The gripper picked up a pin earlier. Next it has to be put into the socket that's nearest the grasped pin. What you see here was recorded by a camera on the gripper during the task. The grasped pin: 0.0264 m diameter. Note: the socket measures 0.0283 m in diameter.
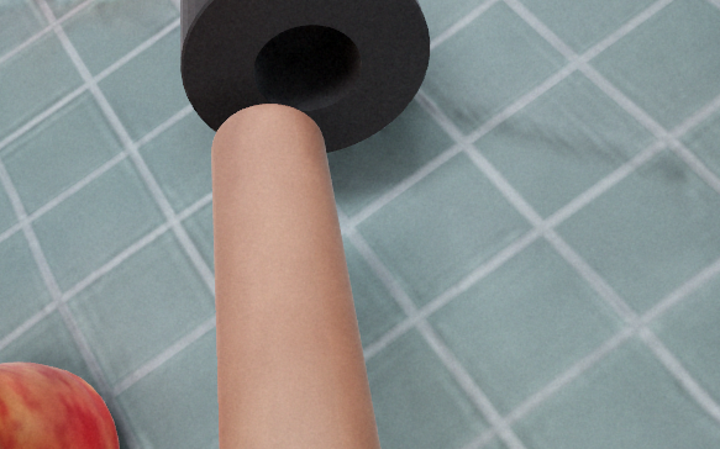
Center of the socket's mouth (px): (307, 70)
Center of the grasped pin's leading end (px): (267, 140)
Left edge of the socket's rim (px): (254, 78)
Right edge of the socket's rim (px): (361, 62)
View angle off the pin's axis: 43°
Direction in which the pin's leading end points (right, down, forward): [-0.12, -0.73, 0.68]
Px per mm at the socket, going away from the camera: 3.0
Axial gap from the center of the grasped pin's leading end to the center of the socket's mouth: 25 mm
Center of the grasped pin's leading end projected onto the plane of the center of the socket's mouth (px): (259, 74)
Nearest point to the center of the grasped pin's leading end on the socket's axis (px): (320, 135)
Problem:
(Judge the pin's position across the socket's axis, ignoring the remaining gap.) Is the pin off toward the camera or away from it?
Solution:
toward
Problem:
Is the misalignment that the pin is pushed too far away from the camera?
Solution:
No
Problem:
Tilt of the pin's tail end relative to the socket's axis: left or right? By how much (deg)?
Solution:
0°
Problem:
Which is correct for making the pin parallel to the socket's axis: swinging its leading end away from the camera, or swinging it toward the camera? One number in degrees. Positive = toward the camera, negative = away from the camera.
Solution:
2
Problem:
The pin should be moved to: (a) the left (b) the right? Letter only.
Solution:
b
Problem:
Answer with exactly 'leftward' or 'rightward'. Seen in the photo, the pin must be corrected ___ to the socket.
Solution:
rightward
